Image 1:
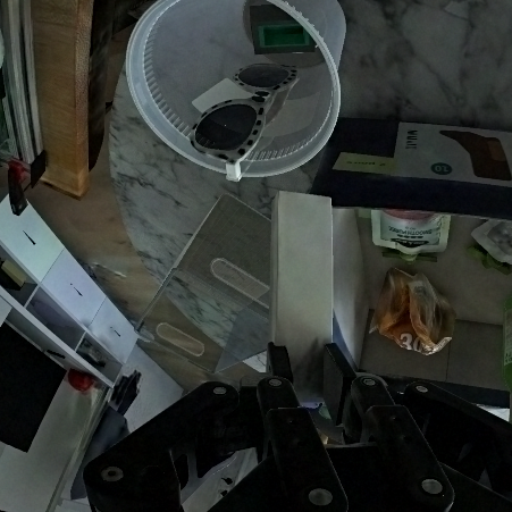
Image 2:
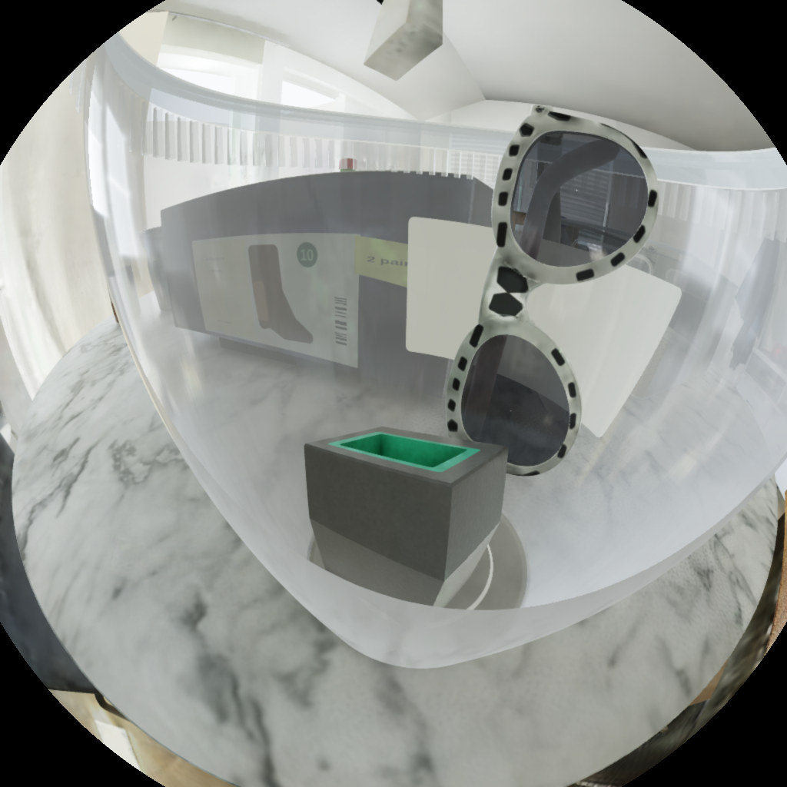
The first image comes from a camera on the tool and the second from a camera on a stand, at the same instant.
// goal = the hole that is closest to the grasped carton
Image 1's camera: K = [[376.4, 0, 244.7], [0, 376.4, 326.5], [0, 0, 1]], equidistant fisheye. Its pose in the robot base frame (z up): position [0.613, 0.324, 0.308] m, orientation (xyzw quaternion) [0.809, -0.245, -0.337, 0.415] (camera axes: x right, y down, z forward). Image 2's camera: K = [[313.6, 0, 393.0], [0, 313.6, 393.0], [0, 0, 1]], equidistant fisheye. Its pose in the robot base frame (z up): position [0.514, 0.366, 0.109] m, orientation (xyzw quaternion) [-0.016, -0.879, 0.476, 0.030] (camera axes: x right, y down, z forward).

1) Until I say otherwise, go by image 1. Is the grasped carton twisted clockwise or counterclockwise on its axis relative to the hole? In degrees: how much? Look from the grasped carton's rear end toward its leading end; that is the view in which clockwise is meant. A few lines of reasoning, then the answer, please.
Across its leading end, its midline runs from [274, 196] to [326, 202]
Matched to the hole, that would run from [273, 199] to [327, 199]
So it's rolled about 16° clockwise
=> Clockwise, 16°

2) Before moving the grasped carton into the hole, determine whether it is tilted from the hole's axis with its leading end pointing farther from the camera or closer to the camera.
Closer

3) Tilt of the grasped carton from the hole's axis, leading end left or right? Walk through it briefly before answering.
Leading end at [300, 199]
50 mm back along its center line: [300, 300]
If it were straight, that would be at [306, 299]
The difference has a component of 6.1 px left
At about 2.2 px/mm, that's 6.1 / 2.2 = 2.8 mm
Its rear end leans asin(2.8 / 50) = 3° that way, so its leading end points right
=> Right

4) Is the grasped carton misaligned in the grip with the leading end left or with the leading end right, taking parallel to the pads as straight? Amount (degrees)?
Right, 1°
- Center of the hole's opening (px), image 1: [284, 35]
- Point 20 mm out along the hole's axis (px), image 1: [286, 53]
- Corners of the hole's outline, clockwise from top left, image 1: [262, 27], [305, 25], [305, 43], [264, 45]
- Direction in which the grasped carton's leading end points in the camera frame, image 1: [0.03, -1.00, 0.08]
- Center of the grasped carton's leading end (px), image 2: [401, 53]
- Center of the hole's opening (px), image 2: [402, 447]
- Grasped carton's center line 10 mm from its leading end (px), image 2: [403, 41]
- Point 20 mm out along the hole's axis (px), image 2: [403, 363]
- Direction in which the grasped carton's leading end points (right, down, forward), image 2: [-0.09, 0.99, 0.08]
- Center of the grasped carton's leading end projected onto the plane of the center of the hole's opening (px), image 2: [400, 448]
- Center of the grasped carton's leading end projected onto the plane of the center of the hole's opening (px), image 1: [284, 35]
